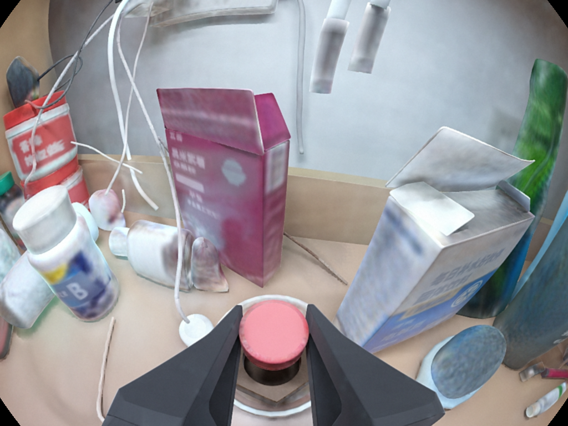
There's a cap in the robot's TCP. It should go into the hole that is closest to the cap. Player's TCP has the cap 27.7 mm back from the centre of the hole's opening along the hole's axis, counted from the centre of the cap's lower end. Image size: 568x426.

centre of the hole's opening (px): (271, 358)
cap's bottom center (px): (273, 340)
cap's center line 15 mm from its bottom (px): (273, 331)
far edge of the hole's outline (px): (273, 333)
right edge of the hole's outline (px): (301, 360)
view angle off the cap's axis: 16.2°
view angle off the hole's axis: 17.3°
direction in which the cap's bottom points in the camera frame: [-0.06, 0.73, 0.68]
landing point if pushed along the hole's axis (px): (272, 356)
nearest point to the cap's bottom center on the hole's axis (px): (273, 343)
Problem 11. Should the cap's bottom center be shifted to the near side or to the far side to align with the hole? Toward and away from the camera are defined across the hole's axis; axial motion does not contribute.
near side
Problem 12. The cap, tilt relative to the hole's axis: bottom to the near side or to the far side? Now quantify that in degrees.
far side, 5.7°
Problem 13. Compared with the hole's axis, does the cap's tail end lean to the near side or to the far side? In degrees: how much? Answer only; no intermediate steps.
near side, 5.7°
